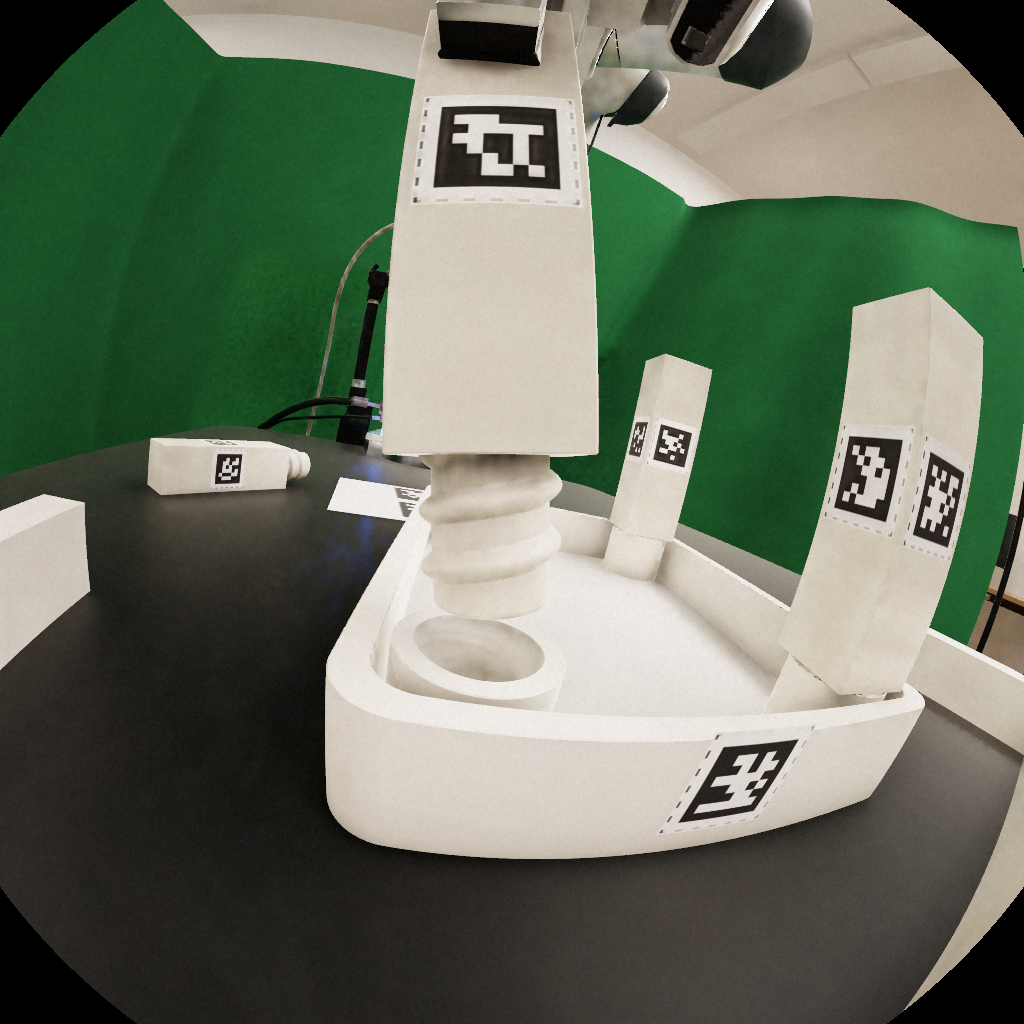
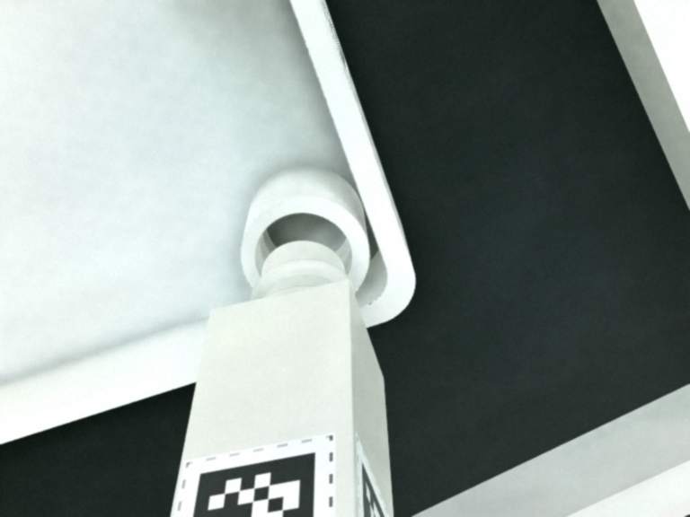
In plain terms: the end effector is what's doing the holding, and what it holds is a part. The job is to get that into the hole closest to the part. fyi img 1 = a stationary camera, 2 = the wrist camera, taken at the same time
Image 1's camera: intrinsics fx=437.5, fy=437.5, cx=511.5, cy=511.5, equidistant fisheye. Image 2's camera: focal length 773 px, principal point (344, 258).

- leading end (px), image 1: (490, 602)
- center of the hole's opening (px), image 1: (480, 644)
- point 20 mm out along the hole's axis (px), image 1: (502, 542)
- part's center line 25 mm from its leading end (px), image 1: (490, 459)
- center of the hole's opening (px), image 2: (303, 257)
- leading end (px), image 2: (303, 272)
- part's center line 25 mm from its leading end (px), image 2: (300, 342)
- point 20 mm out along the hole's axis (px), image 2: (302, 293)
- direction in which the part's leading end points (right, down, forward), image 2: [-0.01, -0.60, 0.80]
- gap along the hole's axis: 8.9 mm
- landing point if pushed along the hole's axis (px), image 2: (304, 257)
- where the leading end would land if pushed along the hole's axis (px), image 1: (481, 645)

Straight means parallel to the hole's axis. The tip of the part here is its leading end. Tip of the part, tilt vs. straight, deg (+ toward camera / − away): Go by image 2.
13°
